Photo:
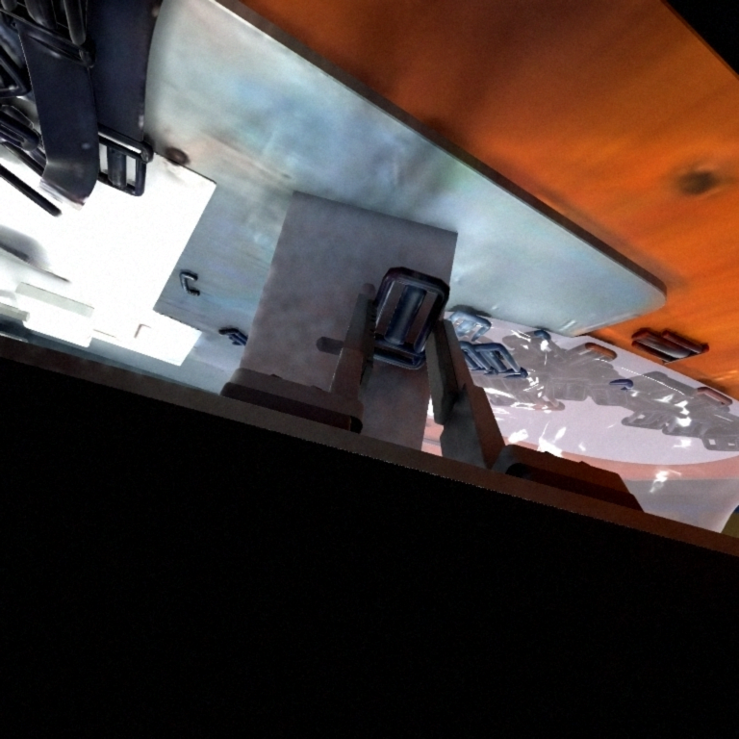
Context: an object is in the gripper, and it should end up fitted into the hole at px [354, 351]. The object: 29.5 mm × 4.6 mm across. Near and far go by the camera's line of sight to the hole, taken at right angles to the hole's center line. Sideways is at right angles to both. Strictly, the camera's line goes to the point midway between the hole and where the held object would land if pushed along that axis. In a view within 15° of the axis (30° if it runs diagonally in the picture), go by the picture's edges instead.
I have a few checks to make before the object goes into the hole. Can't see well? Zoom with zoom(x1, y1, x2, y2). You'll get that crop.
zoom(280, 240, 550, 510)
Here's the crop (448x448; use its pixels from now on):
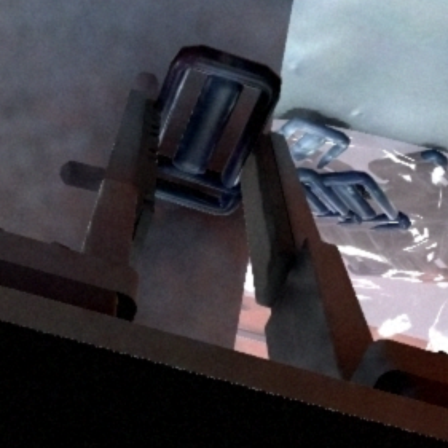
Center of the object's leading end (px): (173, 199)
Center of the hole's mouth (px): (122, 185)
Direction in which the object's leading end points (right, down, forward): [-0.26, 0.65, 0.71]
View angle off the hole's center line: 21.1°
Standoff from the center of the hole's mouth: 3.6 mm
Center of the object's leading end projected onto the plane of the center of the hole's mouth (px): (171, 204)
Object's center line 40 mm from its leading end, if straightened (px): (207, 133)

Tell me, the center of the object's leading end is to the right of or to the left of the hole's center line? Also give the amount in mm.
Right, 12.8 mm

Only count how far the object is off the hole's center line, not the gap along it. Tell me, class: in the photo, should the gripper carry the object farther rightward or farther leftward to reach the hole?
It should carry it farther leftward.

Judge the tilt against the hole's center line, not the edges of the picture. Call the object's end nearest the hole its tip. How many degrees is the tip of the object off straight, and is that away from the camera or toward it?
24.8°, toward the camera

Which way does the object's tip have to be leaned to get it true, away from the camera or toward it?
Away

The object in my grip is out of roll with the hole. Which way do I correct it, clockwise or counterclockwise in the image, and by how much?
Counterclockwise, by 1.8°.

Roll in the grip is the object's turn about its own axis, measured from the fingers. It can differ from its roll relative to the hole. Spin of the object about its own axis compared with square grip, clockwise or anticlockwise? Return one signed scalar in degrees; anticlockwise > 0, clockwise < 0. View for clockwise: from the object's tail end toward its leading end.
-0.7
